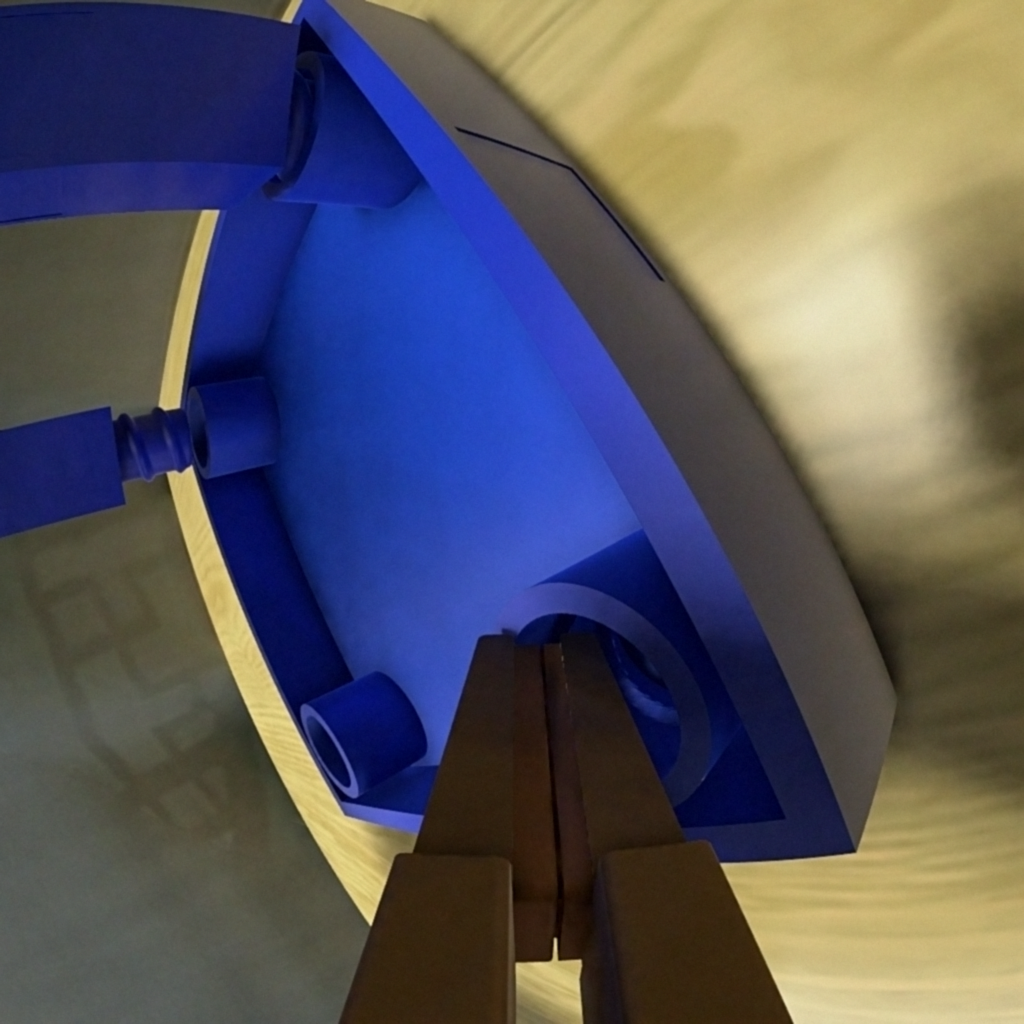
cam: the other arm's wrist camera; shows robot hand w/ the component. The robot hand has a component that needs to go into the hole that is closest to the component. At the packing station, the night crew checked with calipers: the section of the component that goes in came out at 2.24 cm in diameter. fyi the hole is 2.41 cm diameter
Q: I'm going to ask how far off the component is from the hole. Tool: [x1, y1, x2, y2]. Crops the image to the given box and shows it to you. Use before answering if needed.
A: [0, 290, 270, 560]
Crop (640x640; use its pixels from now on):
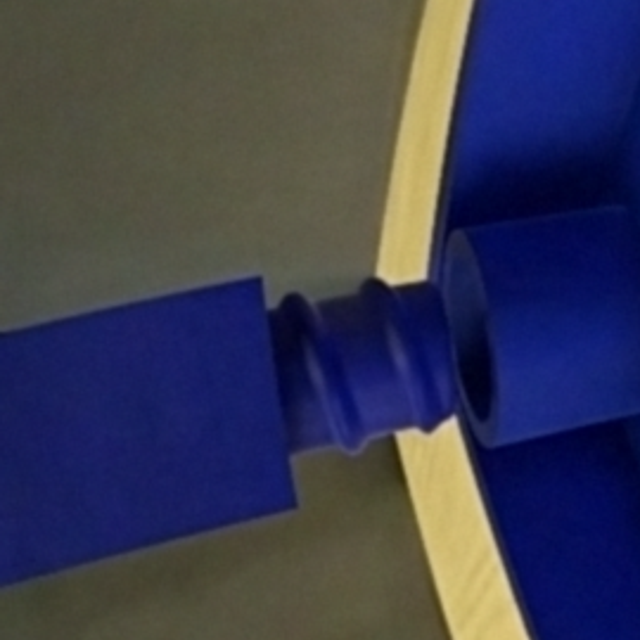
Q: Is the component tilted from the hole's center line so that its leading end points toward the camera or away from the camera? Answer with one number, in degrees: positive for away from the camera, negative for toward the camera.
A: -2
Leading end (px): (441, 350)
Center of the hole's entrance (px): (469, 339)
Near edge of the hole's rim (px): (487, 335)
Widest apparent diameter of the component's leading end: 144 px
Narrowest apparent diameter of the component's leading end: 21 px
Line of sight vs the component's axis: 81°
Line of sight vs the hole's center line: 78°
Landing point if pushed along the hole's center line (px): (472, 343)
